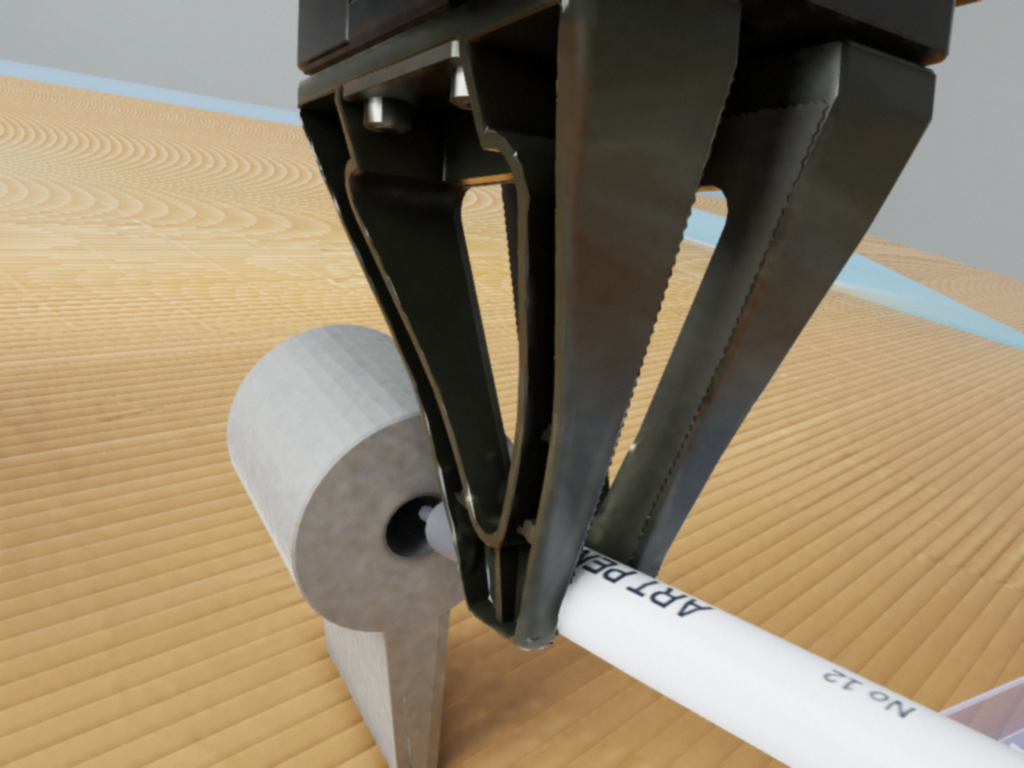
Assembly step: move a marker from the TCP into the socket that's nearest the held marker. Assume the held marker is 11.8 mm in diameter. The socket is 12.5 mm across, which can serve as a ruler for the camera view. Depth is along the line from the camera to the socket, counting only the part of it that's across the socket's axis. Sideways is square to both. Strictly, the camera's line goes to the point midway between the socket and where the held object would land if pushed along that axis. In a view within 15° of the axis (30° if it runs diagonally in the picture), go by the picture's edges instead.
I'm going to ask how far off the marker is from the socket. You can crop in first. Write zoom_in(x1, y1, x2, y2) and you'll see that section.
zoom_in(340, 430, 510, 600)
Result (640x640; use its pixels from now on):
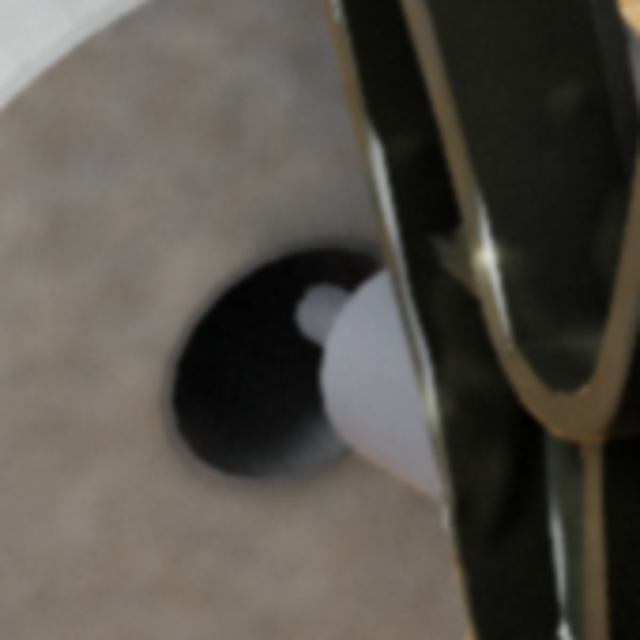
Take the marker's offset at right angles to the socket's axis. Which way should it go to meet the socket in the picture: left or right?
Left
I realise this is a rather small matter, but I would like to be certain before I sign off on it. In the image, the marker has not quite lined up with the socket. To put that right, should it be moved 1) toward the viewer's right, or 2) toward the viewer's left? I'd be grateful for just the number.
2
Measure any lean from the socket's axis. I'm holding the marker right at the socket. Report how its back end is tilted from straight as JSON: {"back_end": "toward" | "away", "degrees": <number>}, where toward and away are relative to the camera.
{"back_end": "toward", "degrees": 11}
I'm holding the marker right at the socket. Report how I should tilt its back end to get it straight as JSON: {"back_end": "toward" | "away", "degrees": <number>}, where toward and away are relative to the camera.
{"back_end": "away", "degrees": 11}
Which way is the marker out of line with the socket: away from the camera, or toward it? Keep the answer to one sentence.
It is out of line toward the camera.
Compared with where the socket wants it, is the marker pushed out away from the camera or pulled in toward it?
Pulled in
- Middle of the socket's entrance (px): x=295, y=364
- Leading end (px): x=311, y=306
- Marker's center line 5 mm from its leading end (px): x=363, y=334
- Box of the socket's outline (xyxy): [171, 247, 414, 478]
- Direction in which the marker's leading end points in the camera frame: [-0.56, -0.12, 0.82]
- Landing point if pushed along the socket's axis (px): x=305, y=299
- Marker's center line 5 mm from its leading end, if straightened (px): x=359, y=362
